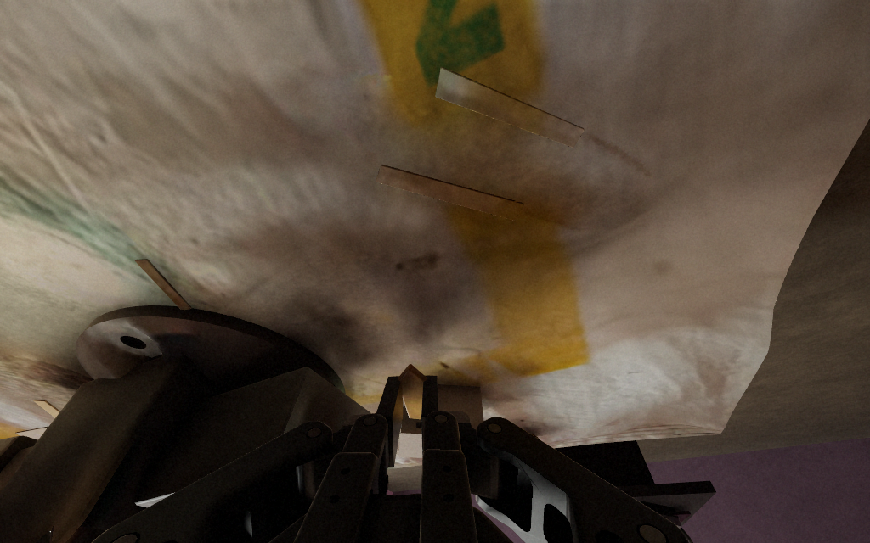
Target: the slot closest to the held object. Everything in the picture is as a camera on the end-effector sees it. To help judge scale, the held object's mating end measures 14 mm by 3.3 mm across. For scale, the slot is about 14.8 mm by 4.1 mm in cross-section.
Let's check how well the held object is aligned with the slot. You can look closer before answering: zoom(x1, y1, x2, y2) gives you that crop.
zoom(370, 360, 470, 460)
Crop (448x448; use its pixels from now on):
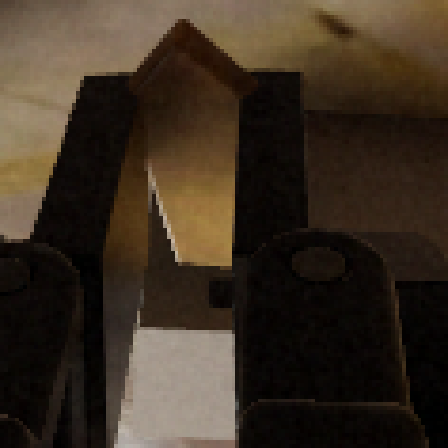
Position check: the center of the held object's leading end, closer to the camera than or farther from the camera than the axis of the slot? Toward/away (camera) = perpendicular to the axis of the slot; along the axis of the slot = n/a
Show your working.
Leading end at (224, 256), slot at (257, 294)
Gap along the axis ≈ 13.4 mm
Pushed straight in, it lands at (217, 295)
Its miss has a component of 8.4 px closer to the camera
Scale that way ≈ 7.01 px/mm
Offset = 8.4 / 7.01 = 1.2 mm
Answer: Closer
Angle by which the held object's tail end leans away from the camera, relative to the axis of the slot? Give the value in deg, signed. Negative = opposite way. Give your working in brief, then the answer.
If it were straight, the held object would be seen about 23° from end-on
It's seen about 16° from end-on
Its tail end leans 23 - 16 = 7° closer to the camera, so its leading end points farther from the camera
Answer: -7
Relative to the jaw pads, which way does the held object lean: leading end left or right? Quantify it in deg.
2 degrees right
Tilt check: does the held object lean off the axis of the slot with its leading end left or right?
Right
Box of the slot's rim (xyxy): [206, 278, 307, 311]
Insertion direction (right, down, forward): [-0.10, 0.74, 0.67]
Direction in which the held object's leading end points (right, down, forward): [0.02, 0.65, 0.76]
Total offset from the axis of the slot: 5.9 mm
